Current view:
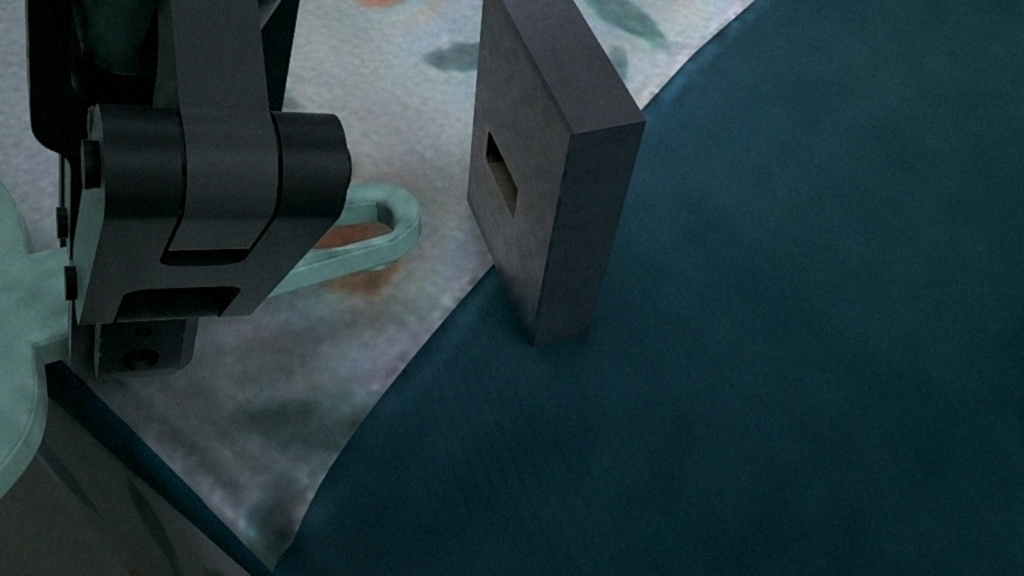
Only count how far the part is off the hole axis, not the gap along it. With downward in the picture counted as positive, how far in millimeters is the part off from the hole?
+5.0 mm

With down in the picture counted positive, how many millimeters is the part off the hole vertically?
5.0 mm

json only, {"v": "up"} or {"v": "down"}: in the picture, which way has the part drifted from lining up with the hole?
{"v": "down"}
